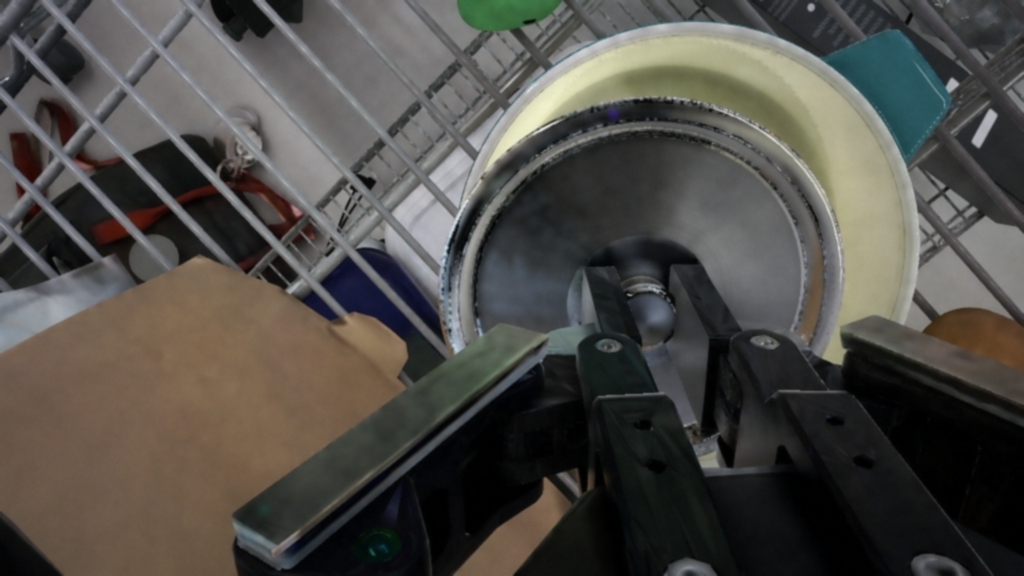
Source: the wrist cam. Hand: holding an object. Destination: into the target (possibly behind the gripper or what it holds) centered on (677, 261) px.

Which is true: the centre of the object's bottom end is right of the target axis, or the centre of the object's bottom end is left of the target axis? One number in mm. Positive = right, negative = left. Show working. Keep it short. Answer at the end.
Leading end at (636, 296), target at (677, 261)
Gap along the axis ≈ 19.6 mm
Pushed straight in, it lands at (632, 282)
Its miss has a component of 44.0 px left
Scale that way ≈ 3.67 px/mm
Offset = 44.0 / 3.67 = 12.0 mm
So: -12.0
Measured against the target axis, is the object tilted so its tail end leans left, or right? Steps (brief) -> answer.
Leading end at (636, 296)
10 mm back along its center line: (642, 313)
If it were straight, that would be at (639, 305)
The difference has a component of 4.2 px right
At about 4.26 px/mm, that's 4.2 / 4.26 = 1.0 mm
Its tail end leans asin(1.0 / 10) = 6° that way, so its leading end points left
So: right
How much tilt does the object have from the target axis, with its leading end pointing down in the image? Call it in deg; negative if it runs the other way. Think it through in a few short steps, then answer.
Leading end at (636, 296)
10 mm back along its center line: (642, 313)
If it were straight, that would be at (639, 305)
The difference has a component of 8.7 px down in the image
At about 4.1 px/mm, that's 8.7 / 4.1 = 2.1 mm
Its tail end leans asin(2.1 / 10) = 12° that way, so its leading end points up in the image
So: -12
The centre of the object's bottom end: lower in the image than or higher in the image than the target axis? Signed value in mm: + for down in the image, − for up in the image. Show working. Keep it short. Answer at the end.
Leading end at (636, 296), target at (677, 261)
Gap along the axis ≈ 19.6 mm
Pushed straight in, it lands at (632, 282)
Its miss has a component of 22.2 px down in the image
Scale that way ≈ 3.57 px/mm
Offset = 22.2 / 3.57 = 6.2 mm
So: 6.2
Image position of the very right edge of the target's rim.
(910, 265)
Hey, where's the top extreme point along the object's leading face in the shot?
(649, 123)
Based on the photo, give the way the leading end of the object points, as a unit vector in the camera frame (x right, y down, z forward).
[0.02, -0.39, 0.92]
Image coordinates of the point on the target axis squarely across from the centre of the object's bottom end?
(686, 273)
